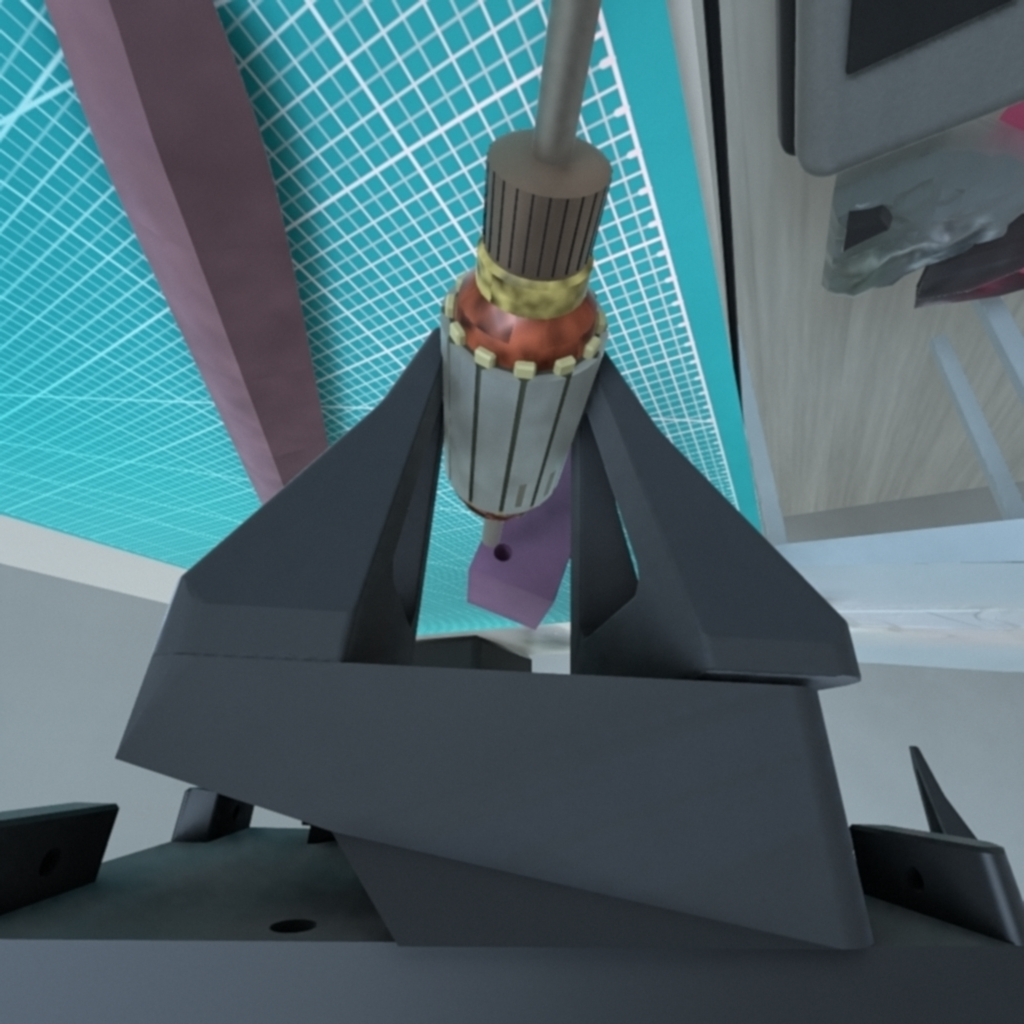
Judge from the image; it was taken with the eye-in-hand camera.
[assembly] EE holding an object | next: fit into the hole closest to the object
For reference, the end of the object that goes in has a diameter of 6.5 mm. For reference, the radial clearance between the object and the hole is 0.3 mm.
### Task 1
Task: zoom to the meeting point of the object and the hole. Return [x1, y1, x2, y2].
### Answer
[440, 480, 540, 580]
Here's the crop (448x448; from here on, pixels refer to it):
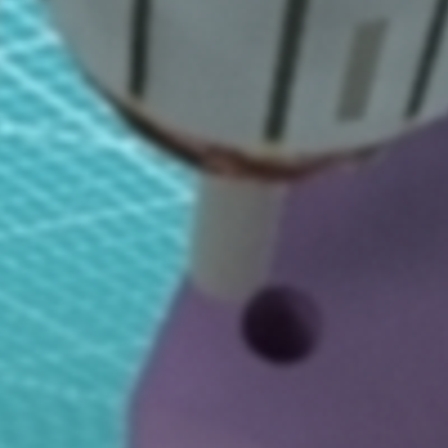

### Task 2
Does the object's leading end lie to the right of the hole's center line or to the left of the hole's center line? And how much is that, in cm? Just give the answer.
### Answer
Left, 0.53 cm

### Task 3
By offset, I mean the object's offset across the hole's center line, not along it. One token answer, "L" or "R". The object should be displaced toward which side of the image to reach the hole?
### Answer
R

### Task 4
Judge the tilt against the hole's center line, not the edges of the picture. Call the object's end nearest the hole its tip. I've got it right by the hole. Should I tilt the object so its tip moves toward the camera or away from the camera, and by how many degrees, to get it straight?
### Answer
Tip away from the camera, 4°

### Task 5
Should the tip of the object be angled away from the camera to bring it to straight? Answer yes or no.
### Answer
yes
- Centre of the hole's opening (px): [281, 325]
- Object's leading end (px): [227, 267]
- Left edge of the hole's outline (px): [239, 317]
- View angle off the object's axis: 25°
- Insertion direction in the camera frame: [-0.09, 0.42, 0.90]
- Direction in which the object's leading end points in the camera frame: [-0.10, 0.47, 0.87]
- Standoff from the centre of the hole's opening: 1.19 cm
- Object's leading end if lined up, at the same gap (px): [293, 274]
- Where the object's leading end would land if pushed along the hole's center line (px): [219, 319]
